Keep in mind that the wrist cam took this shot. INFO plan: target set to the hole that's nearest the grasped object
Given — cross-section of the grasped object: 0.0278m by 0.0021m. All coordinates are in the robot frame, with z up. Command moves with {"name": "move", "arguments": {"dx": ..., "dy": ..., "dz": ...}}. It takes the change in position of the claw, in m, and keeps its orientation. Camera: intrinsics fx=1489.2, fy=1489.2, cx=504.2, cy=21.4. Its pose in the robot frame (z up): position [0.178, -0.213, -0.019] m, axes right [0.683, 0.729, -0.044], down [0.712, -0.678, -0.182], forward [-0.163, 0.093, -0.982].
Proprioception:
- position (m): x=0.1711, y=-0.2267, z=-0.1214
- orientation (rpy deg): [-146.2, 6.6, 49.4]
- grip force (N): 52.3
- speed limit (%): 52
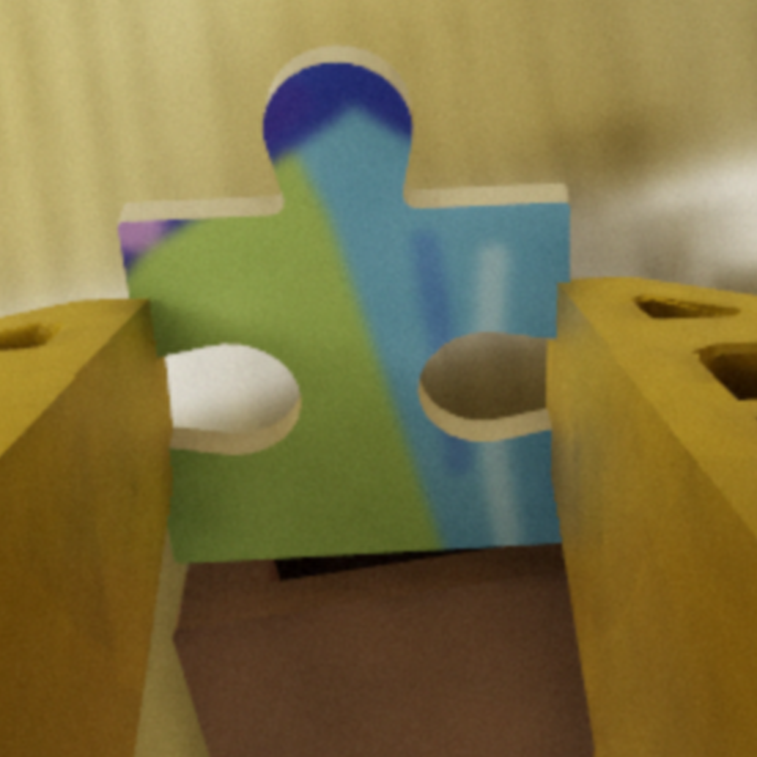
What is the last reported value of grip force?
52.3 N

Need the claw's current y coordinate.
-0.2267 m
